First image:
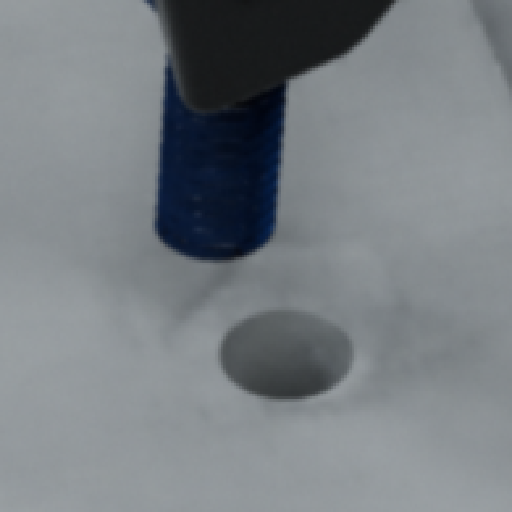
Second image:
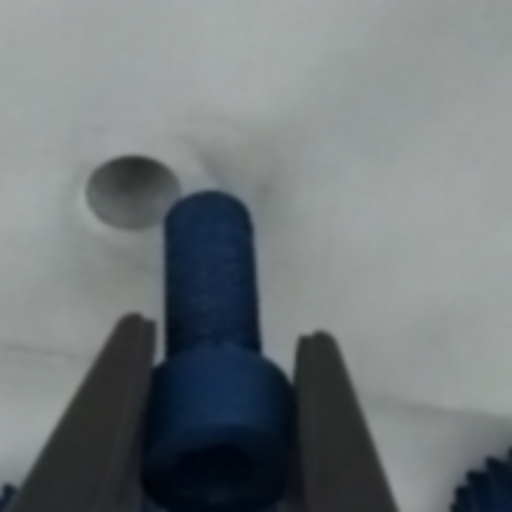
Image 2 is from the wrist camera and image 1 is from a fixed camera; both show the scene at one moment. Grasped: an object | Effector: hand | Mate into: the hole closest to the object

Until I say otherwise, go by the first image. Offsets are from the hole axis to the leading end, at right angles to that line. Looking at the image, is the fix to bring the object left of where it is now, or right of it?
The fix is to bring it right.
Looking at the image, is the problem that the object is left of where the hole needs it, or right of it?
It's left of it.
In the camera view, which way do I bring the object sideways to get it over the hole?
To the right
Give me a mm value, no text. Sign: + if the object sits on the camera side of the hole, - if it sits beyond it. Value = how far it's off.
-5
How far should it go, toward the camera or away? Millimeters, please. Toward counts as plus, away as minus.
+5 mm
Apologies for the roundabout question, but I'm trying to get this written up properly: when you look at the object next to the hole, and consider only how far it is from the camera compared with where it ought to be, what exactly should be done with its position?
Move it closer to the camera
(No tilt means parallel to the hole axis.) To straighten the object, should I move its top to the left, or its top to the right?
Top to the left
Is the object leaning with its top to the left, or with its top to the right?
Top to the right
